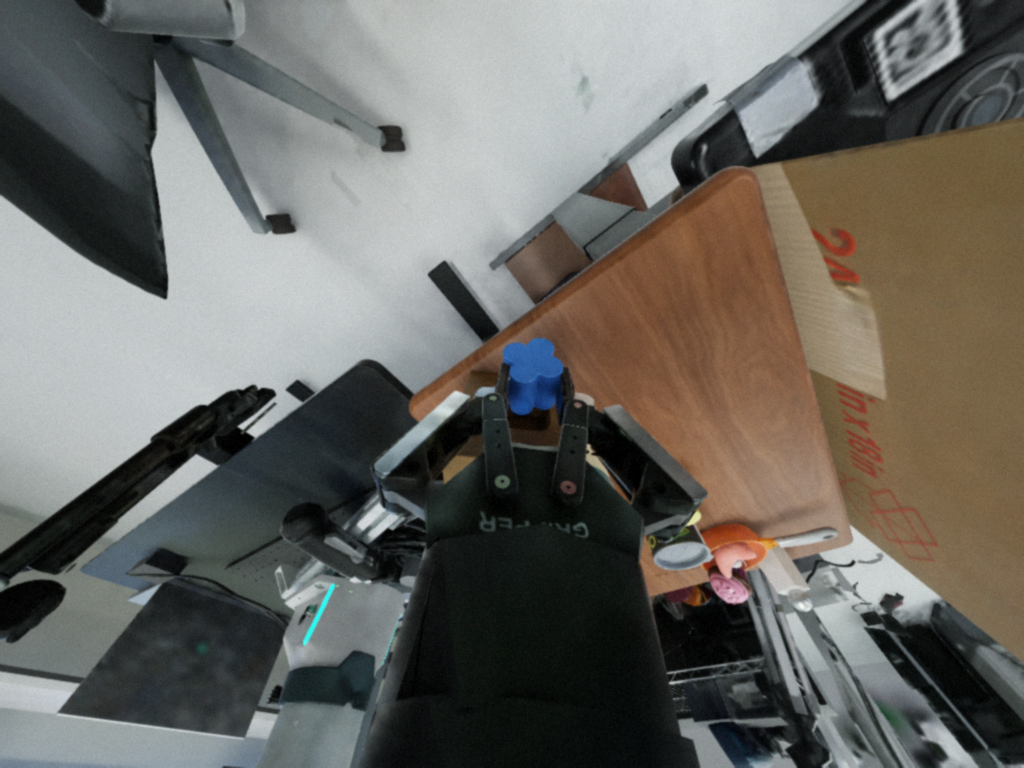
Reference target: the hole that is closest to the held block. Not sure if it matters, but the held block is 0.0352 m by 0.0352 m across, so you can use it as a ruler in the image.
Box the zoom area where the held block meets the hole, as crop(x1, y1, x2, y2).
crop(480, 320, 610, 450)
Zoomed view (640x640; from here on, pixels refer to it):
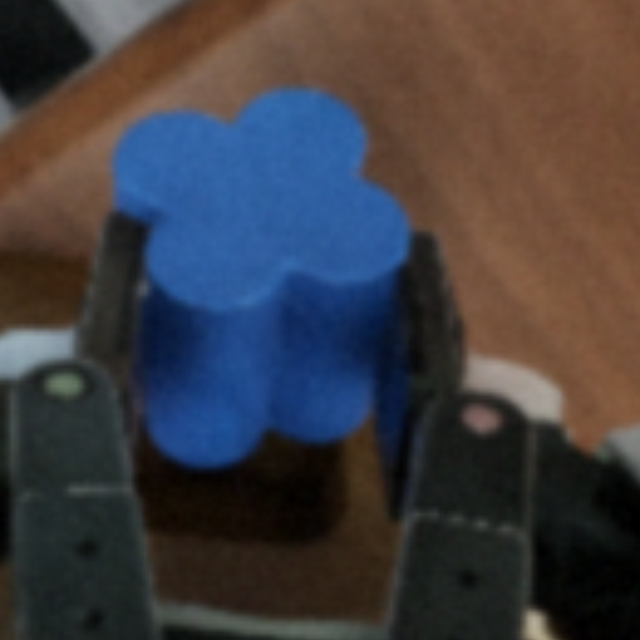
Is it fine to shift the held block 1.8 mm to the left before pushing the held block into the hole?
No. Swing the held block's rear end 19° away from the viewer, pivoting on its leading end. Twist it 20° clockwise, as seen from its rear end. Then make that move, and slide it straight in.
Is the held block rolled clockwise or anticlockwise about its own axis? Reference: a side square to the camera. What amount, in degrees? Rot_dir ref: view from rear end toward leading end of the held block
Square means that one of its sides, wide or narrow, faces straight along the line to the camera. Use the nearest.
Anticlockwise, 22°
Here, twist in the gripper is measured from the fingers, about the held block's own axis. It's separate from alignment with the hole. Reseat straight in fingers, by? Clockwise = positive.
+20°
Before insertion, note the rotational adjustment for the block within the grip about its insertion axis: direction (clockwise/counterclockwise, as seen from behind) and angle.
Clockwise, 20°
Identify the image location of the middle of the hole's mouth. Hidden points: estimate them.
(222, 453)
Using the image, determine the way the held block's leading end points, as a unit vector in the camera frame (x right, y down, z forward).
[-0.01, 0.59, 0.81]
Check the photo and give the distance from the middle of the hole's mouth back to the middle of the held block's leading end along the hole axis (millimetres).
19.0 mm
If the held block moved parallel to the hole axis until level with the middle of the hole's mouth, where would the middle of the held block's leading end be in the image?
(233, 454)
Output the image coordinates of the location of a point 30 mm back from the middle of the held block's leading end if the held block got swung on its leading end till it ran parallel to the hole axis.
(260, 191)
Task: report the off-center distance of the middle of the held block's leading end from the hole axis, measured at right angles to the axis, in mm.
1.8 mm
